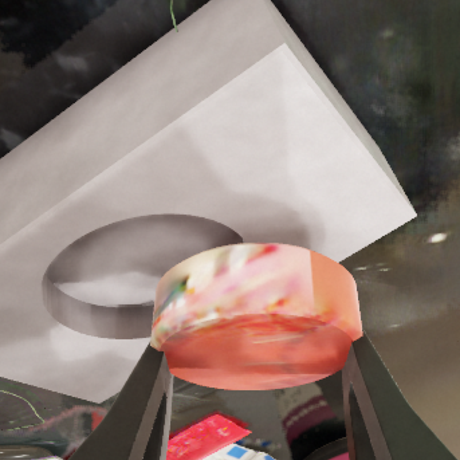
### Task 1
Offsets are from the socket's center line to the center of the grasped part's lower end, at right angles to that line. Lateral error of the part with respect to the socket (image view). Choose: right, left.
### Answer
Right

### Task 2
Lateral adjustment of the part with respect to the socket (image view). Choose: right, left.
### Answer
Left

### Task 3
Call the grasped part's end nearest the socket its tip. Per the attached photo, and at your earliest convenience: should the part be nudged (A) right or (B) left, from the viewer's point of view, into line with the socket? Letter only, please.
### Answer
B

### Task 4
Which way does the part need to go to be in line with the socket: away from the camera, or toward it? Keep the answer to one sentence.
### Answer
It needs to go toward the camera.

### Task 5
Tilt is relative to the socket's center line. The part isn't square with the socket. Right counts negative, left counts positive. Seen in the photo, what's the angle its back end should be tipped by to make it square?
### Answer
-13°

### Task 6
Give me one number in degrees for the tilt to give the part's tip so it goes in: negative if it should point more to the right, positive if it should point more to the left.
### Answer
+13°

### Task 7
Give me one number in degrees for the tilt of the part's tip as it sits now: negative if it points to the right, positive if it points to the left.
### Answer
-13°

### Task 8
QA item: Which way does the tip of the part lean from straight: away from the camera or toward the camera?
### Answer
The tip leans 5° toward the camera.

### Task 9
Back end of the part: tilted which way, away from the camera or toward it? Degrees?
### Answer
Away from the camera, 5°
